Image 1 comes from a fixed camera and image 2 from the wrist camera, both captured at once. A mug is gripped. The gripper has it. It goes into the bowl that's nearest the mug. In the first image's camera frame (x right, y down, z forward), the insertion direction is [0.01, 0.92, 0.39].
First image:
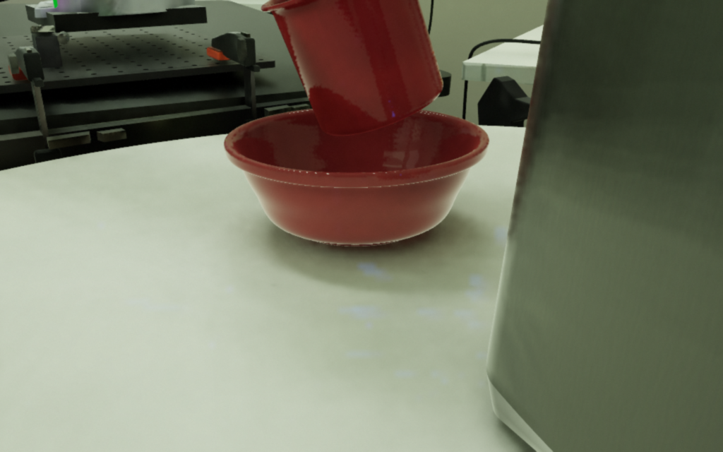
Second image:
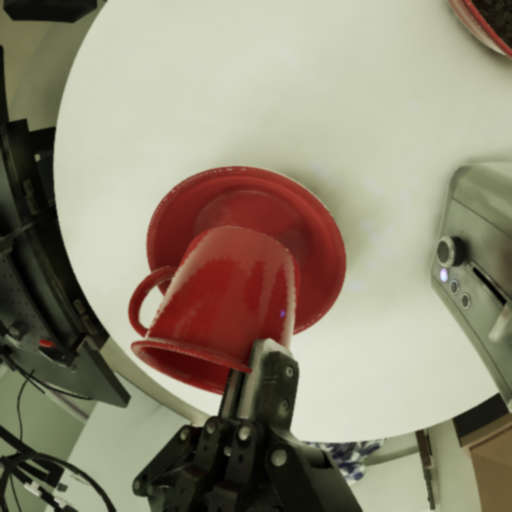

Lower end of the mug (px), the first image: [382, 108]
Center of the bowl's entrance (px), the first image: [356, 133]
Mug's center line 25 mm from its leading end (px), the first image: [369, 70]
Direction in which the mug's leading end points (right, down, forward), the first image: [0.34, 0.84, 0.42]
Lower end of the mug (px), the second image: [243, 266]
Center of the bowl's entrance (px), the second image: [240, 272]
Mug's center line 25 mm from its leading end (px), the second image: [234, 296]
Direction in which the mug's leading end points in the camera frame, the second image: [0.21, -0.75, 0.63]
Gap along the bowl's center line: 15 mm
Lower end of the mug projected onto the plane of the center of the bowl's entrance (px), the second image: [247, 255]
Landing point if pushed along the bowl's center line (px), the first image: [382, 133]

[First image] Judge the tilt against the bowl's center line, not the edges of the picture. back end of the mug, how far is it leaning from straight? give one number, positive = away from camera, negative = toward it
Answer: -4°

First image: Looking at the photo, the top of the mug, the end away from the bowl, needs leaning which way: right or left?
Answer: right

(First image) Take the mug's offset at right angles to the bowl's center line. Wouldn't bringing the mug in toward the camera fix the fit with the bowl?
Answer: Yes

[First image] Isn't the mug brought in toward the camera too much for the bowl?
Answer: No

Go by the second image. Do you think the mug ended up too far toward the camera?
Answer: Yes
